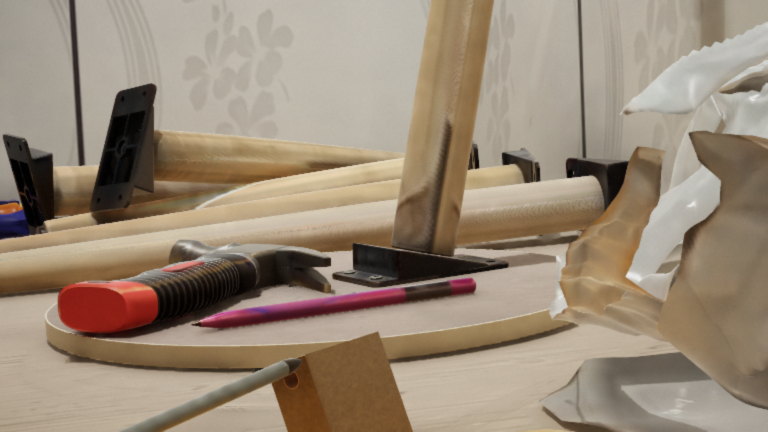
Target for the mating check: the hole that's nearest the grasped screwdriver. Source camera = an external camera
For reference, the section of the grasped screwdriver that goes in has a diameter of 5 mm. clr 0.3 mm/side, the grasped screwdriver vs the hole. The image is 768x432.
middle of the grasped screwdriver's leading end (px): (300, 361)
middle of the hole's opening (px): (290, 379)
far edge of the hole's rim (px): (284, 381)
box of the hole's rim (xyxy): [284, 370, 297, 388]
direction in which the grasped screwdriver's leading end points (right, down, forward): [0.50, -0.16, 0.85]
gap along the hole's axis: 2.2 mm
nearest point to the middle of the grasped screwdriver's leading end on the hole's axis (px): (286, 380)
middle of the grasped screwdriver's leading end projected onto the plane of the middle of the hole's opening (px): (305, 359)
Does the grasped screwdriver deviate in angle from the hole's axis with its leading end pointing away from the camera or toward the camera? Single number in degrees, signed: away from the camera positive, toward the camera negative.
4
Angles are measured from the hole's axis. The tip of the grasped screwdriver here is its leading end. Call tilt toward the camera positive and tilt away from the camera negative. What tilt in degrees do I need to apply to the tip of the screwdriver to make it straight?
+4°
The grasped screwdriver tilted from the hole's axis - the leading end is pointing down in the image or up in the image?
up
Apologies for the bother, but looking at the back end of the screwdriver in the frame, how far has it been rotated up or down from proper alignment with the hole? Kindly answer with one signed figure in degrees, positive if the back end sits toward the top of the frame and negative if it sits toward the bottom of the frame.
-4°
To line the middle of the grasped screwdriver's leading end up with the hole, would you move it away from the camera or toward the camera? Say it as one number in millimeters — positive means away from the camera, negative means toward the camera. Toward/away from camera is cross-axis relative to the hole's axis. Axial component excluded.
8.1
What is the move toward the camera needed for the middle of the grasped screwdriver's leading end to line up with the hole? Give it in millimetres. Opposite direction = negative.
-8.1
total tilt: 6°
